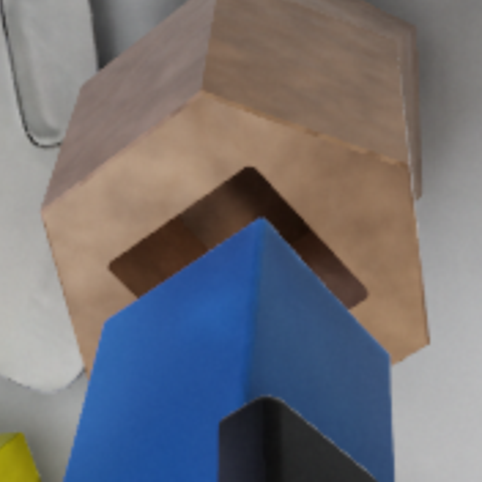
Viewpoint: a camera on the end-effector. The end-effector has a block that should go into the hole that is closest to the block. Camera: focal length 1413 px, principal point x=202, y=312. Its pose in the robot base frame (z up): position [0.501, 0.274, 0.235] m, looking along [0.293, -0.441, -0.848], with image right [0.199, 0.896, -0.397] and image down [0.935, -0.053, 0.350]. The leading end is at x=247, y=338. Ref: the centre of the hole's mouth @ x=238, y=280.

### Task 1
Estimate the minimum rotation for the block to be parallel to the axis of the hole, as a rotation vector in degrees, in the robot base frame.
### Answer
[-1, -1, 0]
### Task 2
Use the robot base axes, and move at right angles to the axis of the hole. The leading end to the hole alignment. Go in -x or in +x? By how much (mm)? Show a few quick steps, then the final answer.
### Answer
Move right ≈ -2.1 mm, along [0.27, 0.90, -0.34]
Move away from the camera ≈ 8.9 mm, along [0.92, -0.34, -0.17]
x: -2.1 × 0.27 + 8.9 × 0.92 = 7.6 mm
Answer: +x, 7.6 mm
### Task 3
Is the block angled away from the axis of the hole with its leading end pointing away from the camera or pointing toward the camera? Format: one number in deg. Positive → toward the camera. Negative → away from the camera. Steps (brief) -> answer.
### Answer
Leading end at x=247, y=338
10 mm back along its center line: x=243, y=381
If it were straight, that would be at x=244, y=380
The difference has a component of 0.9 px away from the camera
At about 5.85 px/mm, that's 0.9 / 5.85 = 0.2 mm
Its rear end leans asin(0.2 / 10) = 1° that way, so its leading end points toward the camera
Answer: 1
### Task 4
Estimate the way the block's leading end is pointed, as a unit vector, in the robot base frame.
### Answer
[-0.28, -0.26, -0.92]
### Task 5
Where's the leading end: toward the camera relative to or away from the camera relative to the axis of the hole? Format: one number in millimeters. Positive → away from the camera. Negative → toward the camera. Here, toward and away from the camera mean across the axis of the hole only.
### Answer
-8.9
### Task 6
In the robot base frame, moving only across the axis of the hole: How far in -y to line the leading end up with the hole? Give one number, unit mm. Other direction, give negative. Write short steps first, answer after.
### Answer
Move right ≈ -2.1 mm, along [0.27, 0.90, -0.34]
Move away from the camera ≈ 8.9 mm, along [0.92, -0.34, -0.17]
y: -2.1 × 0.9 + 8.9 × -0.34 = -4.9 mm
Answer: 4.9
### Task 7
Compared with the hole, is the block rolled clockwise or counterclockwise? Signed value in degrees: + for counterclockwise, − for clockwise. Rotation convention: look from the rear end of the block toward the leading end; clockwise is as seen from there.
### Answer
0
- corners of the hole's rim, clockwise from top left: x=104, y=266, x=251, y=161, x=373, y=296, x=228, y=388
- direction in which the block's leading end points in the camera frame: [0.08, -0.57, 0.82]
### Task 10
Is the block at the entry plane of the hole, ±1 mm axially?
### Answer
no
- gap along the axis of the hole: 28.5 mm
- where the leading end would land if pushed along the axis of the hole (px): x=255, y=235
